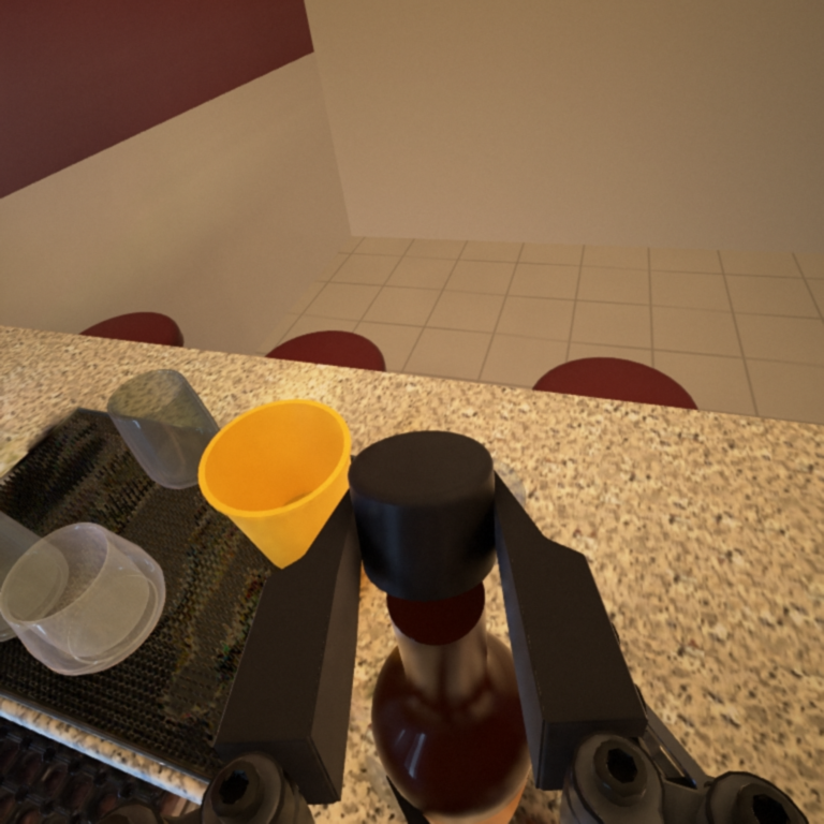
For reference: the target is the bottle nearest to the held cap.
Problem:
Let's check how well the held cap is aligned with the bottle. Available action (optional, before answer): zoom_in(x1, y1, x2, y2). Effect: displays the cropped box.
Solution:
zoom_in(210, 340, 600, 730)
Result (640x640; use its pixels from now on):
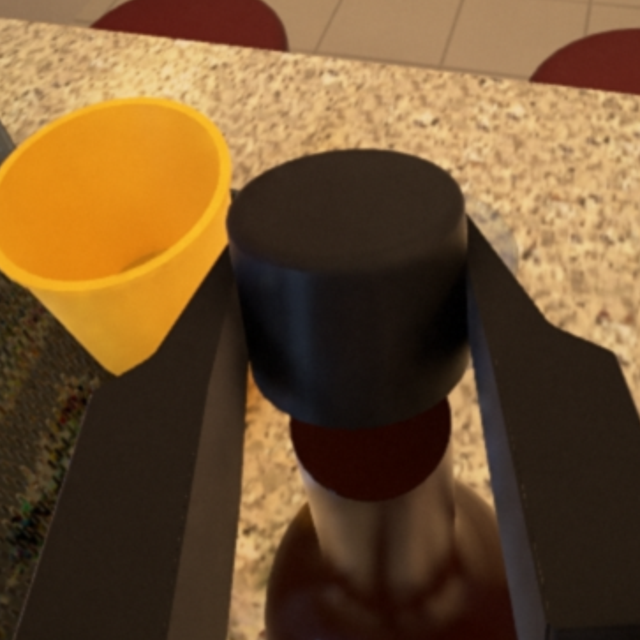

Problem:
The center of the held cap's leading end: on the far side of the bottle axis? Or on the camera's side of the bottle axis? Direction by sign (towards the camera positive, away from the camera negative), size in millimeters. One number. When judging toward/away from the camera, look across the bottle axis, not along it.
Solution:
4

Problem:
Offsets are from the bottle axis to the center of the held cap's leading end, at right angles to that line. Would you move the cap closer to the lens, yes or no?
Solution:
No

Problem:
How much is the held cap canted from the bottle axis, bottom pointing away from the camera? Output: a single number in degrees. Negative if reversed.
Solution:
-21

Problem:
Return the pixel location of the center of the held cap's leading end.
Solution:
(359, 346)

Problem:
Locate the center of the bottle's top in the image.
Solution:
(369, 414)

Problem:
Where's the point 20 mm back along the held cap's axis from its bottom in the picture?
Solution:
(346, 223)

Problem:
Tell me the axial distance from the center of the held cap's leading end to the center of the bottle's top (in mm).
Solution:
30 mm

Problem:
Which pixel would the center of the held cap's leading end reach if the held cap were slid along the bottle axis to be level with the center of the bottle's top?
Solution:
(373, 437)

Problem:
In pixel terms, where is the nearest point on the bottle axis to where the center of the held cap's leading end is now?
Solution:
(354, 320)
